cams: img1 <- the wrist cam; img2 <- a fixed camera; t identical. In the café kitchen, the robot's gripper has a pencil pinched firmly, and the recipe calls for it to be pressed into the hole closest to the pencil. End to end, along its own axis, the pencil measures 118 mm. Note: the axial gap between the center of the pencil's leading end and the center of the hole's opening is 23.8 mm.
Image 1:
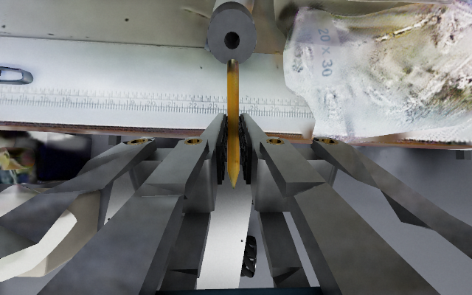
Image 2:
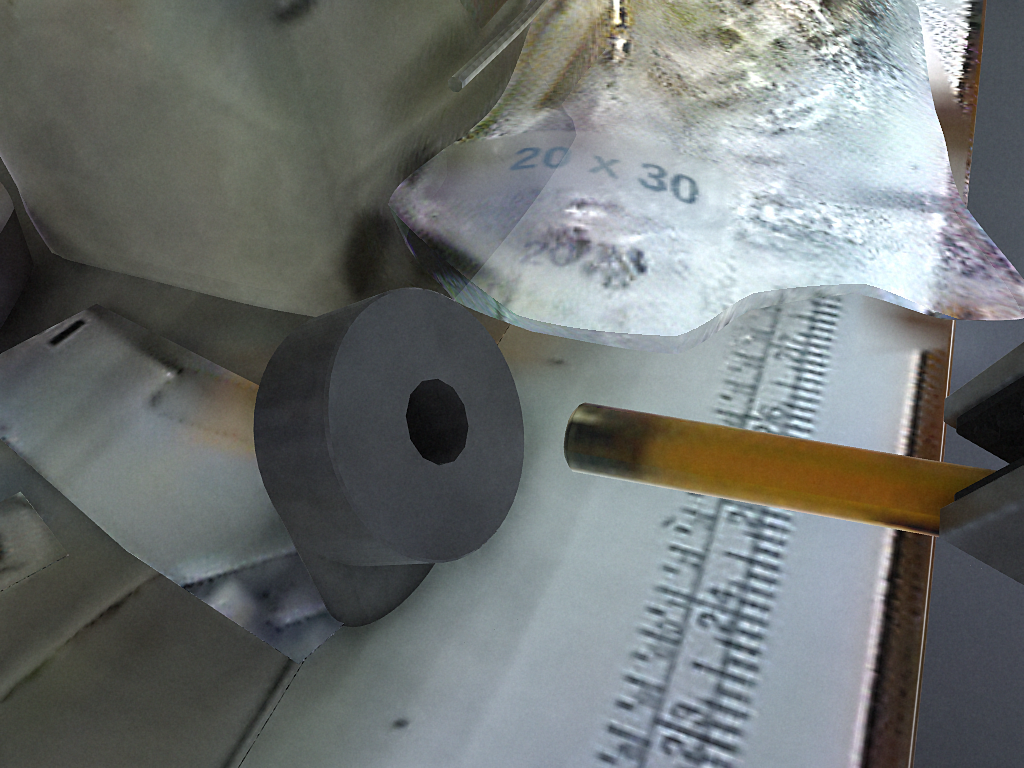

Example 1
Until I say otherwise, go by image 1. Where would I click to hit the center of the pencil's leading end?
[232, 62]
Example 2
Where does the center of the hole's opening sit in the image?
[232, 40]
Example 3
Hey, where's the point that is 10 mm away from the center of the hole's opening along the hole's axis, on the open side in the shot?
[232, 45]
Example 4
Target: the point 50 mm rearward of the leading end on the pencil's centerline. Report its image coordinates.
[233, 111]
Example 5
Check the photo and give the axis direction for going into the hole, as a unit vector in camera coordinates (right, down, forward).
[-0.02, -0.83, 0.56]
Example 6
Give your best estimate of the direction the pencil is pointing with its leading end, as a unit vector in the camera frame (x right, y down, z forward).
[-0.01, -0.99, 0.15]
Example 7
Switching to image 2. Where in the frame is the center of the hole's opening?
[438, 421]
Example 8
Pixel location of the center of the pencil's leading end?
[572, 435]
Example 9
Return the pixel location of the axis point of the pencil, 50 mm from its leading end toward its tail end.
[899, 492]
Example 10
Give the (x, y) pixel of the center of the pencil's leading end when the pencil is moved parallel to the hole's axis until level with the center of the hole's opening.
[468, 452]
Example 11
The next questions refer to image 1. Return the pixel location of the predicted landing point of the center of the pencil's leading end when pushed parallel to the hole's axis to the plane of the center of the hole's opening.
[232, 50]
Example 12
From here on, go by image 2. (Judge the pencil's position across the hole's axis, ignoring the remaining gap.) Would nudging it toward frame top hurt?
No
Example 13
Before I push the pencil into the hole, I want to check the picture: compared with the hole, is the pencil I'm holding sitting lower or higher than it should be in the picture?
lower
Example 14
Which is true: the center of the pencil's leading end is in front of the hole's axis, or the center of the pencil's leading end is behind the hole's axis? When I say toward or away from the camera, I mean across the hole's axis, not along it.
Behind
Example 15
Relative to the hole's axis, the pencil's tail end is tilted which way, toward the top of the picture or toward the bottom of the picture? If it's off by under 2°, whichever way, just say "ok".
Down
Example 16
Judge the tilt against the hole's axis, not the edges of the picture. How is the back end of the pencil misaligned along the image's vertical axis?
Tilted down
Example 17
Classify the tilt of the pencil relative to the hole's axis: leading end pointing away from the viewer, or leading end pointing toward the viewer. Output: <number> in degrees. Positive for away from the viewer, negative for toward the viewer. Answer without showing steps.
-17
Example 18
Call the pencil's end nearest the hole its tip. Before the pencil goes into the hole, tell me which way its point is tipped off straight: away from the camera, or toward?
Toward
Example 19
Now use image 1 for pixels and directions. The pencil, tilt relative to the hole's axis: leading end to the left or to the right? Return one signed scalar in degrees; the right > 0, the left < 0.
1
